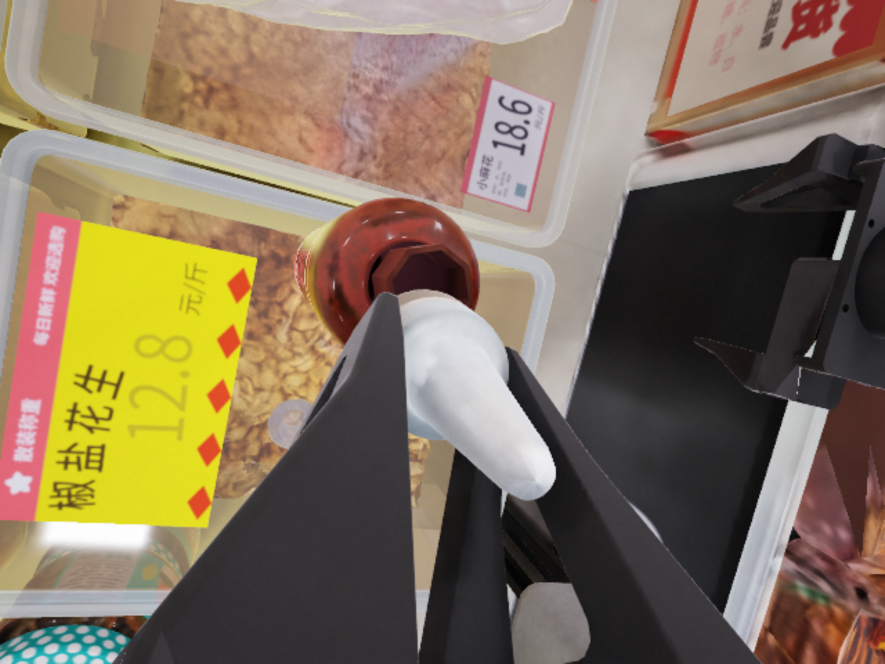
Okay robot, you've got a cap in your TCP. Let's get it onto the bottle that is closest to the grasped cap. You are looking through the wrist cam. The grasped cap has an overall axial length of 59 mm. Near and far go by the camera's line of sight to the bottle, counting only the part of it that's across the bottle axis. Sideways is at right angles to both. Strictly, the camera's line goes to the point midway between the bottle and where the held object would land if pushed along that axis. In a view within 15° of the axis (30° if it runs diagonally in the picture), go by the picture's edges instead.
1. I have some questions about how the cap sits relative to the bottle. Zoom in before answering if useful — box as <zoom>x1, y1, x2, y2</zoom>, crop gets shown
<zoom>300, 190, 670, 560</zoom>
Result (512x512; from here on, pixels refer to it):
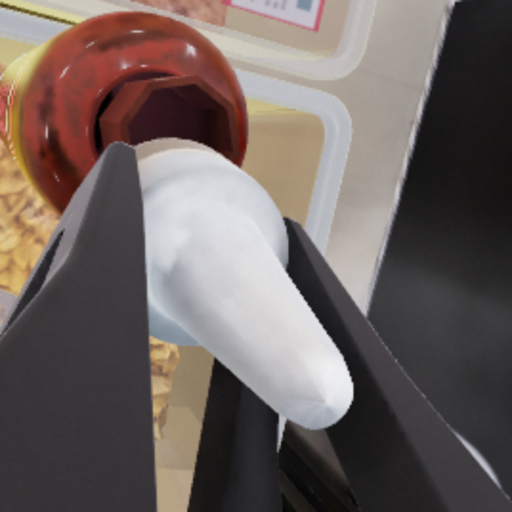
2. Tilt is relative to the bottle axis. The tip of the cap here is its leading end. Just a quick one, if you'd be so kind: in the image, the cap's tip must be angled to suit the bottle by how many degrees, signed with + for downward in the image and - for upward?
+6°
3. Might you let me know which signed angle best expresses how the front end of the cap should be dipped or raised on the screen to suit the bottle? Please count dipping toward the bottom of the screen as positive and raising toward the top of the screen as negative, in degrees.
+6°
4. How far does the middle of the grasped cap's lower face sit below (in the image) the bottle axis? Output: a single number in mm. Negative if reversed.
13.5
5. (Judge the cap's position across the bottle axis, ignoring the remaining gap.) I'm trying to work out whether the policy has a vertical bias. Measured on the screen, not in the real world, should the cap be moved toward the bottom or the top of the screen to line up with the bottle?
Top
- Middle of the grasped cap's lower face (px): (166, 219)
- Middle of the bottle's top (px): (181, 139)
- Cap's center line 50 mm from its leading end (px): (286, 358)
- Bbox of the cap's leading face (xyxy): [83, 137, 245, 296]
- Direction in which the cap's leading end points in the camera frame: [-0.28, -0.25, 0.93]
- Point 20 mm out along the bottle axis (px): (222, 148)
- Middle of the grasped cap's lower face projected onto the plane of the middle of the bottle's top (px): (159, 214)
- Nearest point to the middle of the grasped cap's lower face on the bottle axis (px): (190, 141)
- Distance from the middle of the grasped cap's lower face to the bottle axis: 13.6 mm
